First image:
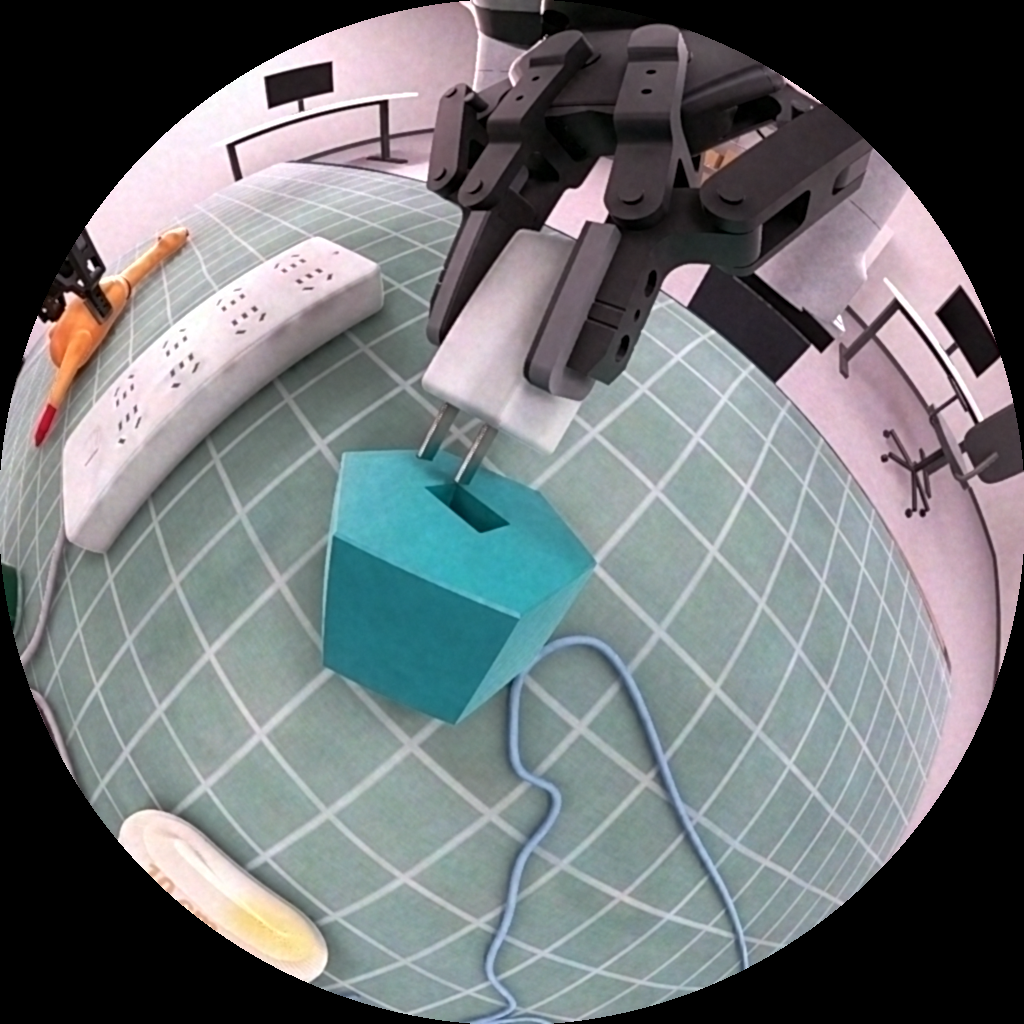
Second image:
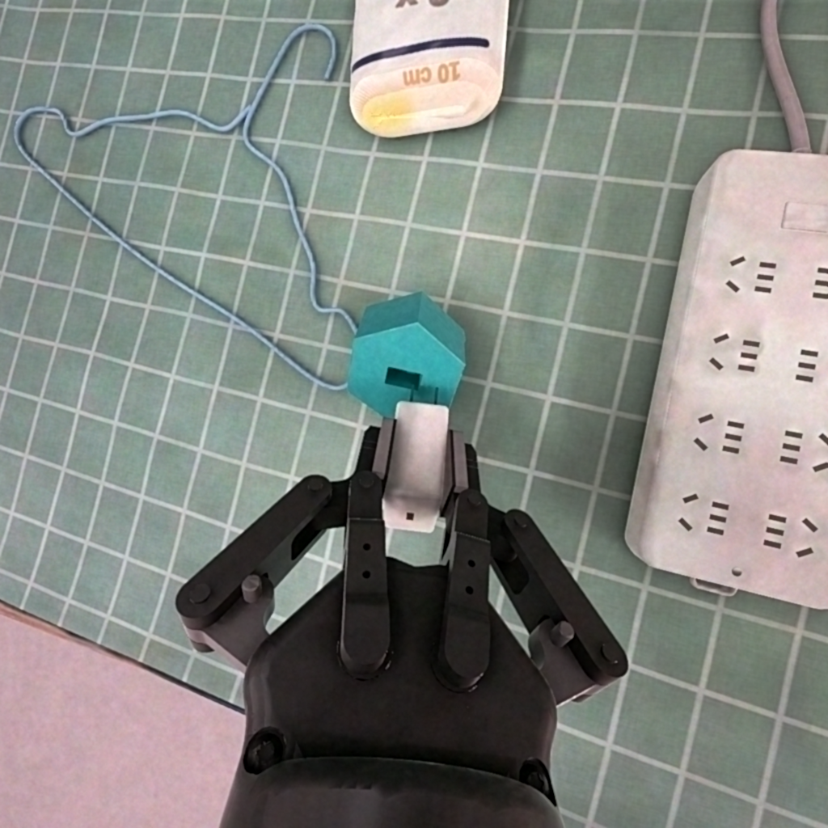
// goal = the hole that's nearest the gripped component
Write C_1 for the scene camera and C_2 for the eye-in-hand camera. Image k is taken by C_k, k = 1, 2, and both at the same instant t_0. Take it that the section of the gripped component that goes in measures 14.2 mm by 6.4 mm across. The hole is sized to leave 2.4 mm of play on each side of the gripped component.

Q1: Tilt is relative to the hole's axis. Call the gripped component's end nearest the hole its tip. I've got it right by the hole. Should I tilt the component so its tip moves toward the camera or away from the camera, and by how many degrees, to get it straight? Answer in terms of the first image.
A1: Tip away from the camera, 12°
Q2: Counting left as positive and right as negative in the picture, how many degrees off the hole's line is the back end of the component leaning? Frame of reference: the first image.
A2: -8°
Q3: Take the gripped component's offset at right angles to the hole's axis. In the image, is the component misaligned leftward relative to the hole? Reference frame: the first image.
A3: Yes
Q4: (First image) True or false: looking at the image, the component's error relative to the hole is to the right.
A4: False
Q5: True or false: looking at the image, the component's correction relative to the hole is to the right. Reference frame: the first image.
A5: True
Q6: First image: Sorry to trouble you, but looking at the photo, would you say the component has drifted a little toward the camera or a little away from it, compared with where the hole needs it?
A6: away
